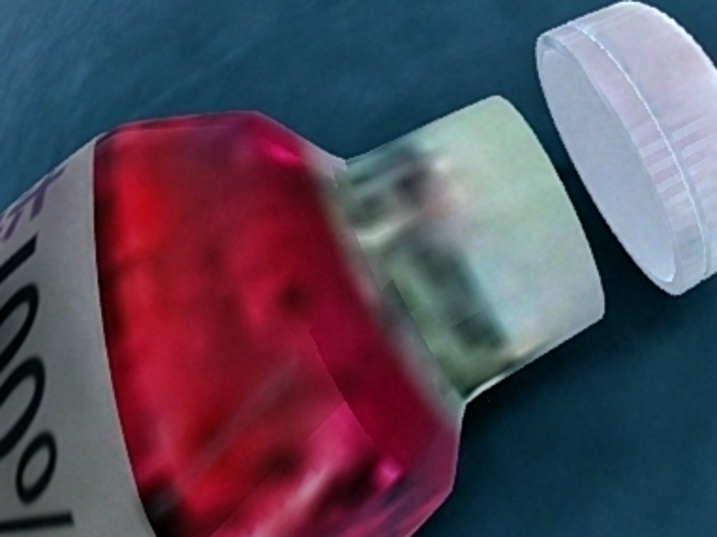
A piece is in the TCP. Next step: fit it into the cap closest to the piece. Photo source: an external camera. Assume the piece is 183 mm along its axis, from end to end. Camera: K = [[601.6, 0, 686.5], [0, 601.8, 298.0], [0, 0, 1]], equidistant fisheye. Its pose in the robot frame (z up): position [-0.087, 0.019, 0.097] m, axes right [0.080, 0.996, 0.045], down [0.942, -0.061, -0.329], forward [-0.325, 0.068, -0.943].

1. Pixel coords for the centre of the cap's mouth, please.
(604, 167)
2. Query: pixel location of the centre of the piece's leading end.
(542, 209)
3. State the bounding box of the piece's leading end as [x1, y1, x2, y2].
[488, 95, 606, 317]
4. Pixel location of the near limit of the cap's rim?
(634, 151)
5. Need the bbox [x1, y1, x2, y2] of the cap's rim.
[544, 49, 675, 281]
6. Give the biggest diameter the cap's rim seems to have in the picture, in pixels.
261 px
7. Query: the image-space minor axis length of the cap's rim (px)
55 px
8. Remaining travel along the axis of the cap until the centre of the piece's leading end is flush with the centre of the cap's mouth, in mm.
9.8 mm
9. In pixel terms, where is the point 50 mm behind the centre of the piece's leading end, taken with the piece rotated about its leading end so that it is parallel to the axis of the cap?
(247, 393)
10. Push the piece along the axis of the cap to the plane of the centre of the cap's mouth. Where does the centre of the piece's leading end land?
(605, 175)
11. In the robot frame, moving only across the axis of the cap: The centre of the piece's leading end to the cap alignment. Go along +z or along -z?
+z
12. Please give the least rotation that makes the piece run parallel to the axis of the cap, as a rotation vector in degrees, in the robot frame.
[6, 3, -1]
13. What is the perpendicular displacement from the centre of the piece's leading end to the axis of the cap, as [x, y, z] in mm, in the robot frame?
[0.2, 0.1, 2.2]
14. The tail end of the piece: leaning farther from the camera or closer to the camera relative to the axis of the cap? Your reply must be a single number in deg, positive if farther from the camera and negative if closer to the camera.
-7
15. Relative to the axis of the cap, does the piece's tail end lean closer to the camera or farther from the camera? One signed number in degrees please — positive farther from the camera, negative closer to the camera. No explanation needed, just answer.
-7
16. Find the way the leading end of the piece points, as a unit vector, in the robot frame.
[-0.49, 0.86, -0.13]
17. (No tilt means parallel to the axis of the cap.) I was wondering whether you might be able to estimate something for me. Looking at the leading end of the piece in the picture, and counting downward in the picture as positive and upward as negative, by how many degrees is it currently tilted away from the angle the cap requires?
+2°
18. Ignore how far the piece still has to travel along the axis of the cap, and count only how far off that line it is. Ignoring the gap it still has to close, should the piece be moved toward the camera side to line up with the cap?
Yes
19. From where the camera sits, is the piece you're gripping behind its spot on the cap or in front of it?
Behind
